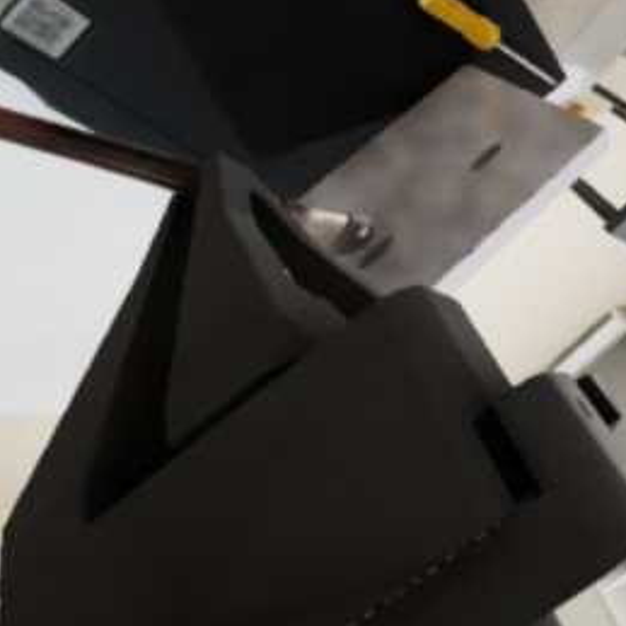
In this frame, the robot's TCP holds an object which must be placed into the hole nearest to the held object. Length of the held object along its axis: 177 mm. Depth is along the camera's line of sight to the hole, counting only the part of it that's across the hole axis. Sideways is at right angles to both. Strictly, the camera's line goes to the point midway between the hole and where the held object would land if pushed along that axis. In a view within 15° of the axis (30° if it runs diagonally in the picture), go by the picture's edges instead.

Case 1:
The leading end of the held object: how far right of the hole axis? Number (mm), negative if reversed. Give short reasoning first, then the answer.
Leading end at [369, 242], hole at [376, 252]
Gap along the axis ≈ 10.8 mm
Pushed straight in, it lands at [379, 254]
Its miss has a component of 1.2 px right
Scale that way ≈ 2.15 px/mm
Offset = 1.2 / 2.15 = 0.6 mm
Answer: 0.6

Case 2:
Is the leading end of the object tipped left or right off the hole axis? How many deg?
15° right

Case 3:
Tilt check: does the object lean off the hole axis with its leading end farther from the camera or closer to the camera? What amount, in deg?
15° farther

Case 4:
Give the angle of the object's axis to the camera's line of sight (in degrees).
29

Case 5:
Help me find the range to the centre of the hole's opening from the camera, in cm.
21.5 cm

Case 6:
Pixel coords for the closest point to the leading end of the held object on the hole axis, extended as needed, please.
[366, 241]
